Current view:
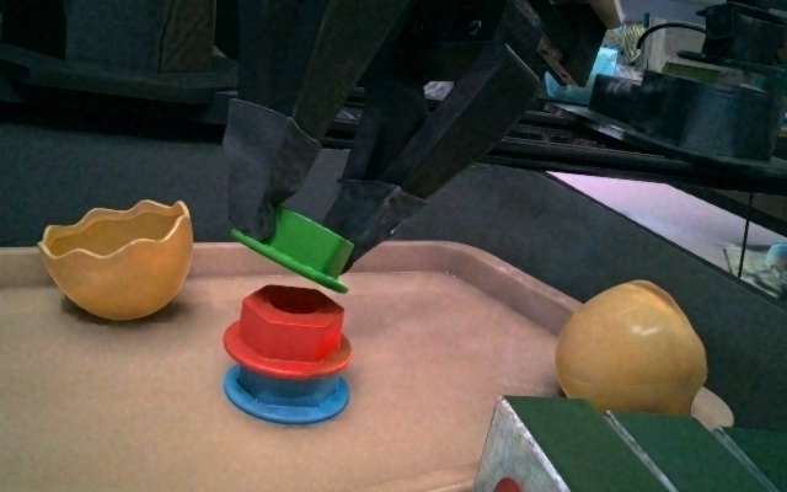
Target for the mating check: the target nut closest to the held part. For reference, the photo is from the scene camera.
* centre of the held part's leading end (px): (288, 265)
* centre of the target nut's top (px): (294, 302)
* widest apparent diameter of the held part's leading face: 131 px
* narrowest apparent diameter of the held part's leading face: 6 px
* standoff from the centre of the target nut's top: 8.4 mm
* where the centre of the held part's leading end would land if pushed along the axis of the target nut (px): (283, 294)
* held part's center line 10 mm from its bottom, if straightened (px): (293, 229)
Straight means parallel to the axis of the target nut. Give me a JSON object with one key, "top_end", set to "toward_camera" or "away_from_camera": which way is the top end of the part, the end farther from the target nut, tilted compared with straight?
{"top_end": "away_from_camera"}
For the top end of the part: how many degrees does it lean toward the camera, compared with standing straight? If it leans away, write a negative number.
-18°
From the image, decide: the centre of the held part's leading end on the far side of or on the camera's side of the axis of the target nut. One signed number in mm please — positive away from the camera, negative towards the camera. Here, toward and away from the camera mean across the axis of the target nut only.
4.4
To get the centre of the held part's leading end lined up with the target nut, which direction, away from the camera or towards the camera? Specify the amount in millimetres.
4.4 mm towards
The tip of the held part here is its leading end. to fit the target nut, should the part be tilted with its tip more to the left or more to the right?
right
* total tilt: 26°
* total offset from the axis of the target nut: 5.4 mm
